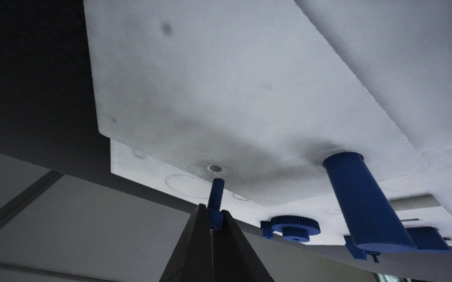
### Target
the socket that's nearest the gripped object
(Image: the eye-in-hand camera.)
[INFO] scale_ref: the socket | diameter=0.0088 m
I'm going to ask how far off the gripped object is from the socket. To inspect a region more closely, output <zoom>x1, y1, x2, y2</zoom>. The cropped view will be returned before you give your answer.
<zoom>150, 140, 250, 240</zoom>
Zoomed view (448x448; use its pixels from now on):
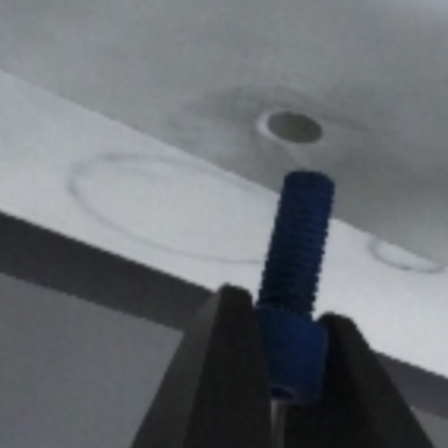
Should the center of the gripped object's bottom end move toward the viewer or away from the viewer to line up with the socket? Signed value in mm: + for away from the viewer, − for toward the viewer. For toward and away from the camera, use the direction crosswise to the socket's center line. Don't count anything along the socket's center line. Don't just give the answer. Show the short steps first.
Leading end at (310, 182), socket at (294, 129)
Gap along the axis ≈ 7.1 mm
Pushed straight in, it lands at (318, 142)
Its miss has a component of 7.7 px away from the viewer
Scale that way ≈ 3.18 px/mm
Offset = 7.7 / 3.18 = 2.4 mm
So: -2.4
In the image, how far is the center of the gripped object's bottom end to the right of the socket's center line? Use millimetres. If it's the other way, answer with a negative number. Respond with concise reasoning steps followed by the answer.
Leading end at (310, 182), socket at (294, 129)
Gap along the axis ≈ 7.1 mm
Pushed straight in, it lands at (318, 142)
Its miss has a component of 26.6 px to the right
Scale that way ≈ 6.25 px/mm
Offset = 26.6 / 6.25 = 4.3 mm
So: 4.3
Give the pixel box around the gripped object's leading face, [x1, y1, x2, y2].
[284, 169, 335, 195]
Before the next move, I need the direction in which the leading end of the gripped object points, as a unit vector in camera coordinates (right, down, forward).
[0.15, -0.73, 0.67]
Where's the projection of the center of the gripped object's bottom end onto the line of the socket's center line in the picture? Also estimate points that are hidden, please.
(284, 169)
